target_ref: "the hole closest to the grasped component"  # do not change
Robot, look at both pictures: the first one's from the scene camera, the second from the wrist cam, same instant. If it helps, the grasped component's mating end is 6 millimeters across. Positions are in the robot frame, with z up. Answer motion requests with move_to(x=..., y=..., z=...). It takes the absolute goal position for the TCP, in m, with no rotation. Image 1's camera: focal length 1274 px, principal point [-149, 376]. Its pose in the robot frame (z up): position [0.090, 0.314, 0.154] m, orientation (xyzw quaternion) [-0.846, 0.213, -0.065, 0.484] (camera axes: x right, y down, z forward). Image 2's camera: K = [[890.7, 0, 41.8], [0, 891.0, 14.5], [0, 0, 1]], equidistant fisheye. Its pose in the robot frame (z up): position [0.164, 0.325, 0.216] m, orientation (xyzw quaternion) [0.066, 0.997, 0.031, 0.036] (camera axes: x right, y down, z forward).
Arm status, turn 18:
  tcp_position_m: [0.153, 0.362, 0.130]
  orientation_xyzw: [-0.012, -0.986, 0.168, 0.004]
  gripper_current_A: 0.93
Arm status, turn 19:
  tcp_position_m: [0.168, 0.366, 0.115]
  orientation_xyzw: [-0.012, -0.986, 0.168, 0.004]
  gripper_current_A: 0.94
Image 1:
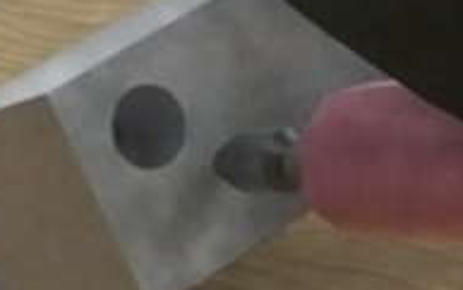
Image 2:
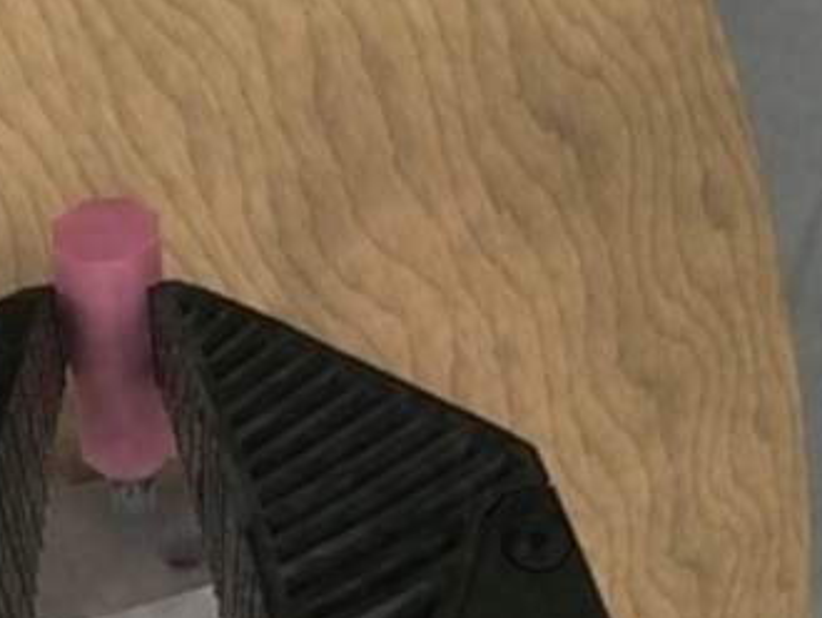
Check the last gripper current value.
0.94 A
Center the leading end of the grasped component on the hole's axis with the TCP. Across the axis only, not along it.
move_to(x=0.161, y=0.368, z=0.120)
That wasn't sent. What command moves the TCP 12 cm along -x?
move_to(x=0.048, y=0.366, z=0.115)
